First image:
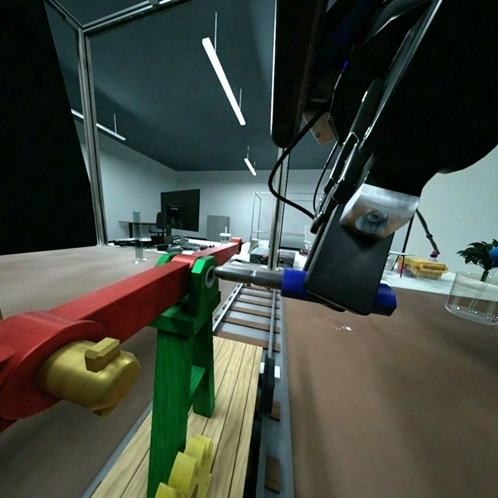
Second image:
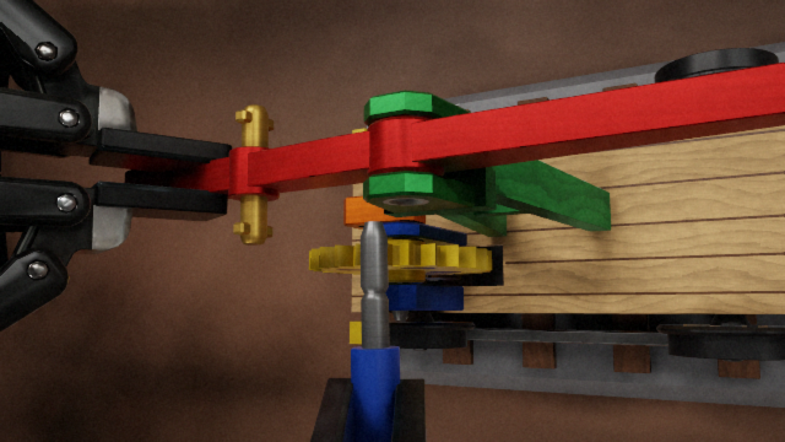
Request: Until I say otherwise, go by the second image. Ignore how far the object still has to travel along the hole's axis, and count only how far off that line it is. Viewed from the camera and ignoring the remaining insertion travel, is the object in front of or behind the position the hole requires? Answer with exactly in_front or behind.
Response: in_front

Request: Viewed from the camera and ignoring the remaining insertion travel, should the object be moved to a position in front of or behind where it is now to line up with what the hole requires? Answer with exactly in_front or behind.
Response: behind

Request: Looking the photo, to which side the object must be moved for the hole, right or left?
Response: Right
